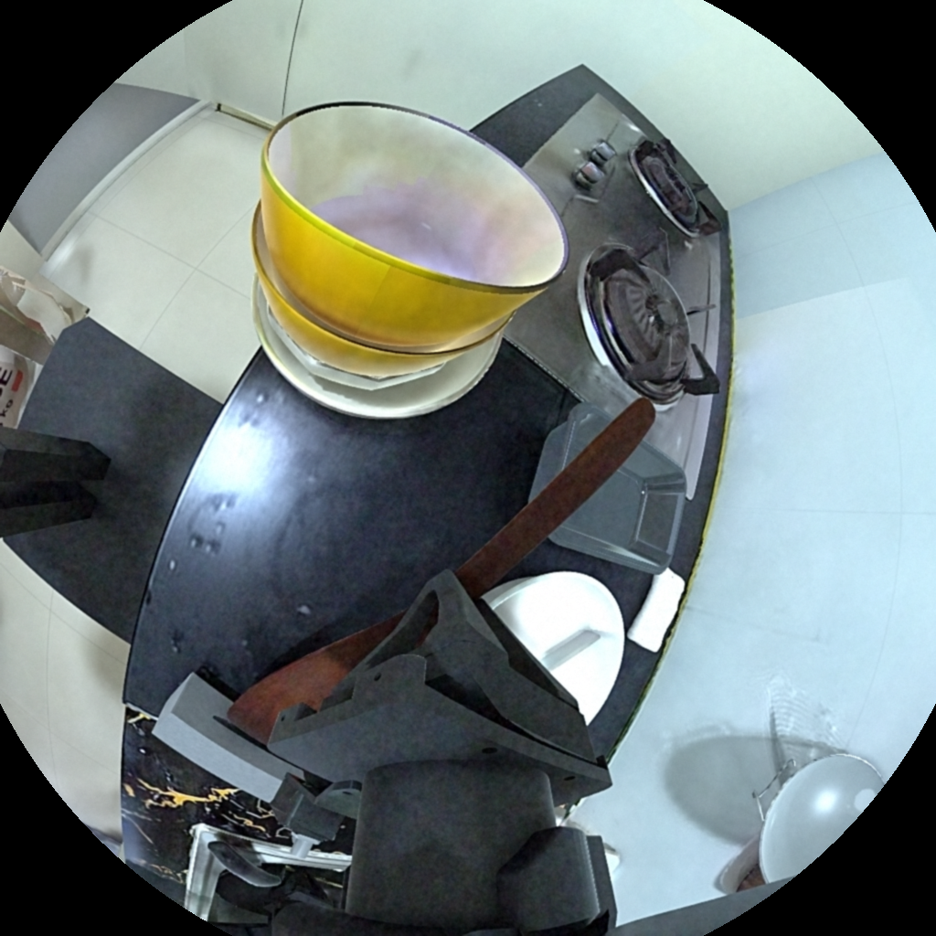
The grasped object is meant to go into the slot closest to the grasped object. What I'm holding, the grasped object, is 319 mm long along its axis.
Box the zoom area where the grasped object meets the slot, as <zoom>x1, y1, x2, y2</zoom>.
<zoom>200, 410, 630, 840</zoom>
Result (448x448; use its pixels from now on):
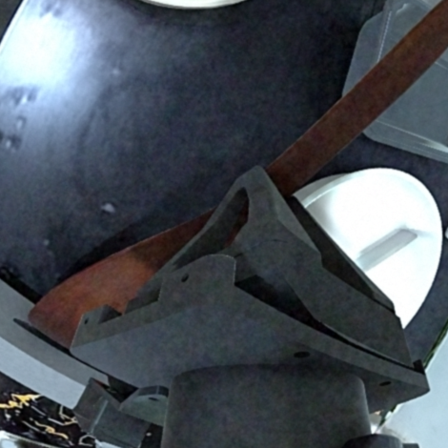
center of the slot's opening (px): [62, 346]
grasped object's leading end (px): [67, 348]
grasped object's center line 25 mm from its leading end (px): [86, 335]
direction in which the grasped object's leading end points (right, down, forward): [-0.73, 0.68, -0.03]
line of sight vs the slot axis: 38°
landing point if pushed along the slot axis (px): [61, 352]
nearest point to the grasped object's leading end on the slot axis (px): [68, 342]

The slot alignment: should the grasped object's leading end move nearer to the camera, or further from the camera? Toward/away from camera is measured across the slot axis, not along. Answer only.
further

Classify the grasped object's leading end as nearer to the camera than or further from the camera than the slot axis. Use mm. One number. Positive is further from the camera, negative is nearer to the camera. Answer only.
-4

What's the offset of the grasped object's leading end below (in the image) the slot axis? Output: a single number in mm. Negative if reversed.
2

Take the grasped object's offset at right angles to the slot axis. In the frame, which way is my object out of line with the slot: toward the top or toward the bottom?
bottom

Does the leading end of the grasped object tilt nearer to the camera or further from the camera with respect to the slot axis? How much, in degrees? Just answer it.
0°

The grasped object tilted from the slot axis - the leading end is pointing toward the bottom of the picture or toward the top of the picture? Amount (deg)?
1° down
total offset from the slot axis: 5 mm
